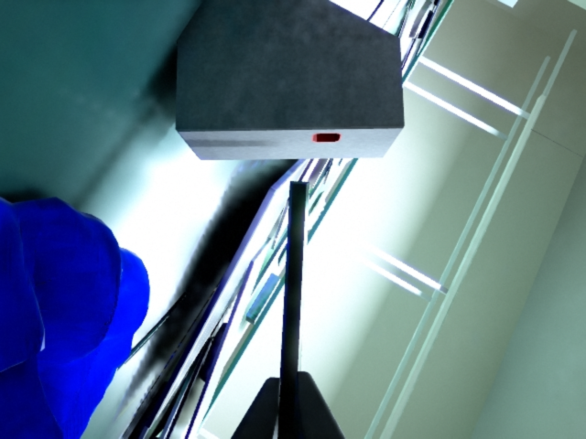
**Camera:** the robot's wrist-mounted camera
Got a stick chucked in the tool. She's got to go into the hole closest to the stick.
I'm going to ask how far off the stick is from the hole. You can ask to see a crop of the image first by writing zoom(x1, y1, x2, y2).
zoom(220, 120, 410, 310)
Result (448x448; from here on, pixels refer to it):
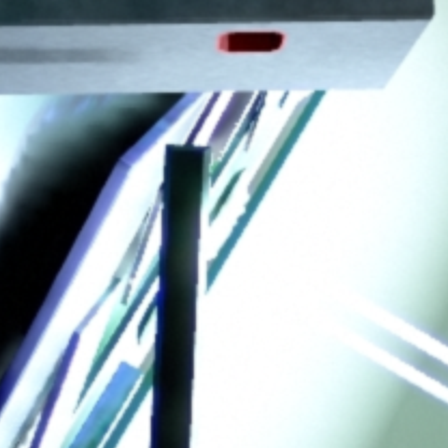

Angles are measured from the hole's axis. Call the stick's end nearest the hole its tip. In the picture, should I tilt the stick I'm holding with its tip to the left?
Yes

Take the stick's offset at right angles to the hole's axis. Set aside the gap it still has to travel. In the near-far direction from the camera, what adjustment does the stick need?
Move it nearer the camera.

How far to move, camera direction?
3.7 mm toward the camera.

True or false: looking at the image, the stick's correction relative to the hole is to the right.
True

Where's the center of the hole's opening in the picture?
(251, 42)

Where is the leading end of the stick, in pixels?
(188, 148)

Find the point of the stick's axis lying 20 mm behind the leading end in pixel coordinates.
(180, 324)

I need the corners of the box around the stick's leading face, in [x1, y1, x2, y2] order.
[164, 142, 211, 154]

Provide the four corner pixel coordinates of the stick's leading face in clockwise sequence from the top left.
(164, 142), (211, 144), (211, 154), (166, 152)

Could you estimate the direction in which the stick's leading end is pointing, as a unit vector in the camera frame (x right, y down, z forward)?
[0.05, -0.99, 0.14]

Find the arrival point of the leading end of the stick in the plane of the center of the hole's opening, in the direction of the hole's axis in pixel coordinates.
(187, 54)

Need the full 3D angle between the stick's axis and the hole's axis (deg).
4°
